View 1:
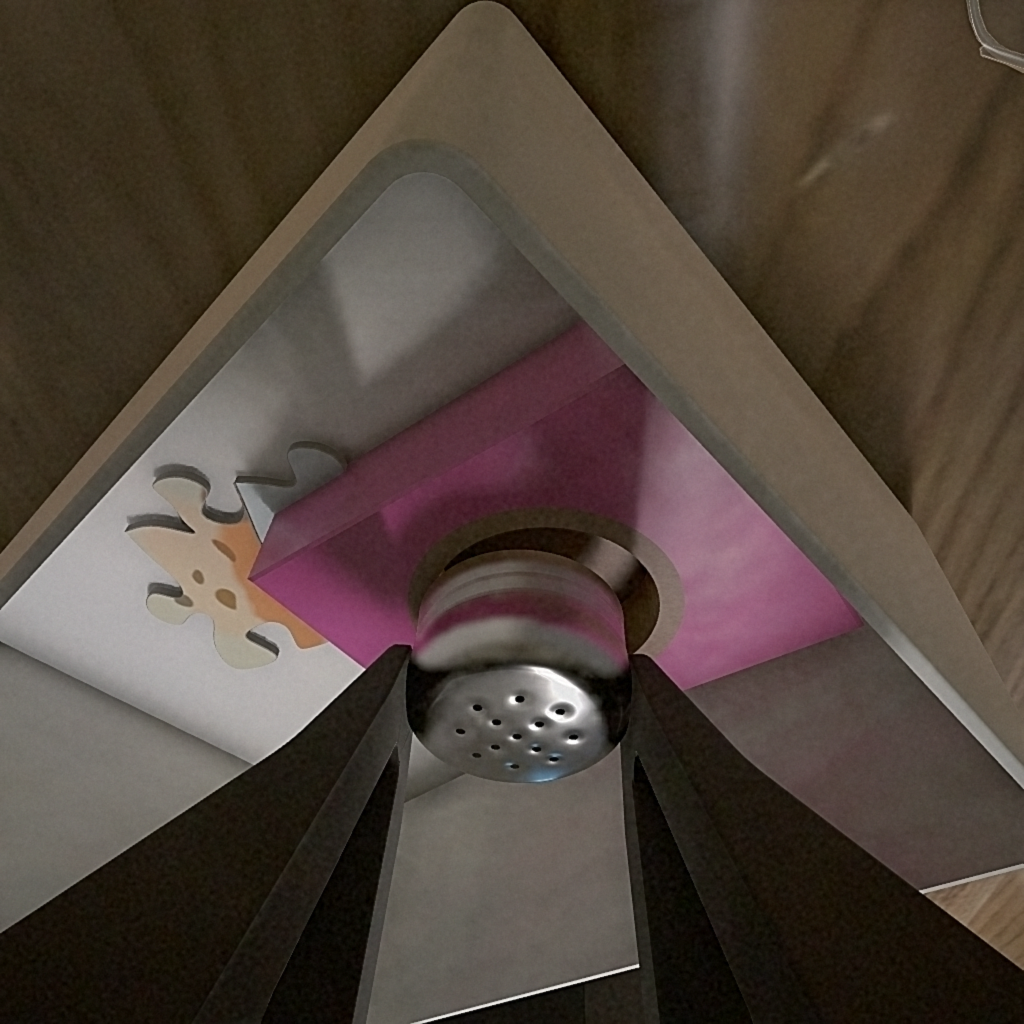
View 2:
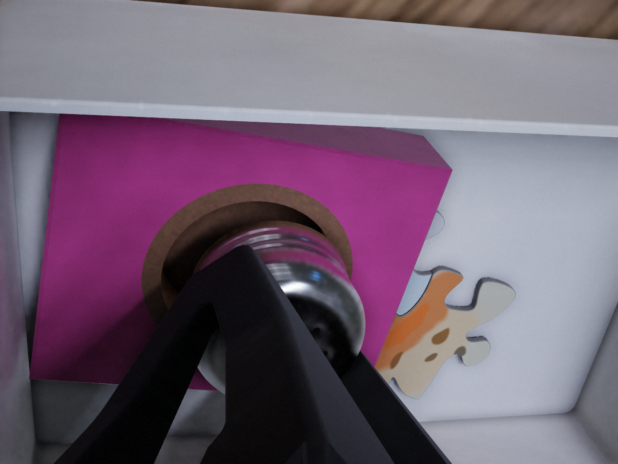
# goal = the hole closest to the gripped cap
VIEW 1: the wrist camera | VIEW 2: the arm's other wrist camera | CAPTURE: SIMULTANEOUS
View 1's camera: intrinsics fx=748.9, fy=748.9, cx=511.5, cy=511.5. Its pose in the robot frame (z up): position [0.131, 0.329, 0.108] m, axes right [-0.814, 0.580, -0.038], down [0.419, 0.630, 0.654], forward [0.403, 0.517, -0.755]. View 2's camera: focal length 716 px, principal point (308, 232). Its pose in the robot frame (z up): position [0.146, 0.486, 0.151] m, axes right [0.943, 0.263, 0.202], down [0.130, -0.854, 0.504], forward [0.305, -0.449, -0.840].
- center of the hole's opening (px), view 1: (545, 611)
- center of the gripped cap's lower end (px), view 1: (520, 625)
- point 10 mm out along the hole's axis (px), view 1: (544, 660)
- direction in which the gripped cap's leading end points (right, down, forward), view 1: [0.03, -0.62, 0.78]
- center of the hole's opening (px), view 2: (250, 278)
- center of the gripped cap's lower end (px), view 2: (269, 287)
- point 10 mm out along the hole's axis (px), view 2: (256, 306)
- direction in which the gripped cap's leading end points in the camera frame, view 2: [-0.17, -0.52, 0.83]
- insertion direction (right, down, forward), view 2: [-0.20, -0.50, 0.84]
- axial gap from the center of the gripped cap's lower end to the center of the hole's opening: 1.5 mm
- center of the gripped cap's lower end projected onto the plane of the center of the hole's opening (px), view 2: (268, 283)
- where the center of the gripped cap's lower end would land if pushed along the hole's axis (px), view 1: (521, 618)

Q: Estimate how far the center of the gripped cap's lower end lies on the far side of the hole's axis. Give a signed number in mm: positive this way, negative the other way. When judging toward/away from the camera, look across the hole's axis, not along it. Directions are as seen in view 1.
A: +1.8

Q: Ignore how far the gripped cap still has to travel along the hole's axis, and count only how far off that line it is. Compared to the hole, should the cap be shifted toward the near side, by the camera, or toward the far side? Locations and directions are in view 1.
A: Toward the near side, 1.8 mm.

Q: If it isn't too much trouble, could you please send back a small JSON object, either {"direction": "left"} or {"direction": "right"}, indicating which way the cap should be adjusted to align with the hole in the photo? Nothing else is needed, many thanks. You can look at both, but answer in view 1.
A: {"direction": "right"}

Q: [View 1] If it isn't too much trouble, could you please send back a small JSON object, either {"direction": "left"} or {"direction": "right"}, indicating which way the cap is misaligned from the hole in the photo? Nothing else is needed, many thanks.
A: {"direction": "left"}

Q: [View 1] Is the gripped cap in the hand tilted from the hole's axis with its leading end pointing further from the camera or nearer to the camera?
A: further

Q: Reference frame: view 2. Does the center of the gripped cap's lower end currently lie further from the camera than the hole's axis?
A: yes

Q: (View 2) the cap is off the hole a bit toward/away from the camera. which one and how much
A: away, 2.5 mm

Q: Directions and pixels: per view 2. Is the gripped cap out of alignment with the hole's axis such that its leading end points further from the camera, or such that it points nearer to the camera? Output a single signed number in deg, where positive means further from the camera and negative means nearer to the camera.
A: -1
